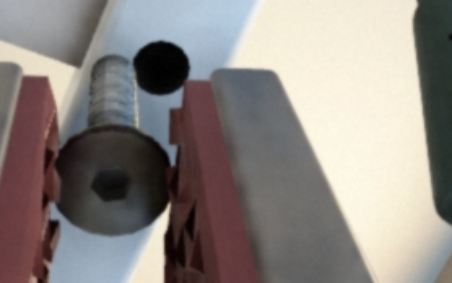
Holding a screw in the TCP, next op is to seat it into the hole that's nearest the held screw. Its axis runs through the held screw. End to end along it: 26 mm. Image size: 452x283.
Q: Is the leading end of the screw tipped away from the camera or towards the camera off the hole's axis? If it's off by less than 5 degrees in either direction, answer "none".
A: none

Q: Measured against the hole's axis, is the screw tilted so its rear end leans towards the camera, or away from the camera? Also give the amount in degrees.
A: 0 degrees

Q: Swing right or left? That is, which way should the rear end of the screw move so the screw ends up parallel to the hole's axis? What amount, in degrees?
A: Left, 1 degree

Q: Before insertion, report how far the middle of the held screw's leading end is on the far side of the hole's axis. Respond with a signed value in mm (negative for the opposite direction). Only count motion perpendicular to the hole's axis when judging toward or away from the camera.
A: -0.2

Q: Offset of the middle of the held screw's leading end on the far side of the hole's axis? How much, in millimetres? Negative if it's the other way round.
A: -0.2

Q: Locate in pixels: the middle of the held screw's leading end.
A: (113, 73)

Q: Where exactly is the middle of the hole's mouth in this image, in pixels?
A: (160, 68)

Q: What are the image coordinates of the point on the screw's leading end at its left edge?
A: (91, 73)

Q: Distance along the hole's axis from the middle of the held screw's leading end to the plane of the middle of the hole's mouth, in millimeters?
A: 1.9 mm

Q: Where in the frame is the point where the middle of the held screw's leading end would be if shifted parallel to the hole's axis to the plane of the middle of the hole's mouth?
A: (113, 67)
